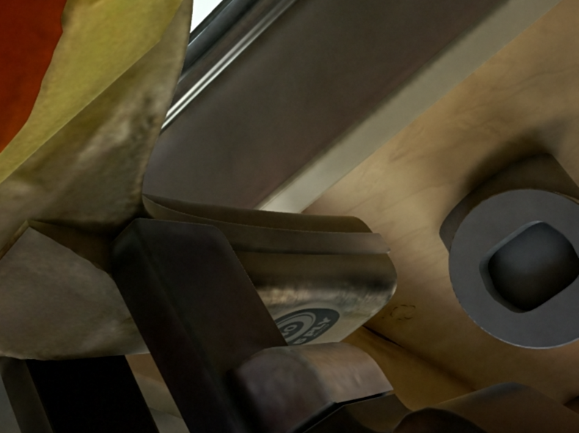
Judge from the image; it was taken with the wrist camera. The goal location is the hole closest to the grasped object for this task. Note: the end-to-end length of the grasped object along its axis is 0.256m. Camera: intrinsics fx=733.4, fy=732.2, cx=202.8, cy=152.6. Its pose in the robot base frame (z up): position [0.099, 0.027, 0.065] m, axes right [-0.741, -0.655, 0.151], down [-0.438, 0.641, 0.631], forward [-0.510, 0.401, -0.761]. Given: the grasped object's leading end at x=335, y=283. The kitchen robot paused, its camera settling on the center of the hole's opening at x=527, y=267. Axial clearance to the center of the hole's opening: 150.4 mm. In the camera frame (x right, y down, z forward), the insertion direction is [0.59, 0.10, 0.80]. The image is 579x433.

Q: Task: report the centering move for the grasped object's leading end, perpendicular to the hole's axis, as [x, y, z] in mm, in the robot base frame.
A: [-3.0, -9.4, 5.8]
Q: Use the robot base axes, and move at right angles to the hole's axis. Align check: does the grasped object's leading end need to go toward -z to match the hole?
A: No
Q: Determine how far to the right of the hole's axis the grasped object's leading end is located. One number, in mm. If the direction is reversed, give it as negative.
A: -11
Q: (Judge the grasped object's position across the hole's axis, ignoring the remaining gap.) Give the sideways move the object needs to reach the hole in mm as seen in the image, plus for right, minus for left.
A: +11 mm
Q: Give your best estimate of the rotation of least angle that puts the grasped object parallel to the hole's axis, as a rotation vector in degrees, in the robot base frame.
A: [0, -6, 0]
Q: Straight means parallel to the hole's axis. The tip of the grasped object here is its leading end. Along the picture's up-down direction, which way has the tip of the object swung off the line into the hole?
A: Downward
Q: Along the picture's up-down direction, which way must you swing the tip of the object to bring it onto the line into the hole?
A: Upward
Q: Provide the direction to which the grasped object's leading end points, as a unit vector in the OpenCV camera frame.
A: [0.64, 0.17, 0.75]
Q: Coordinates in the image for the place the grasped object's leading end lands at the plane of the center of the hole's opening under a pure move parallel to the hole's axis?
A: x=498, y=267
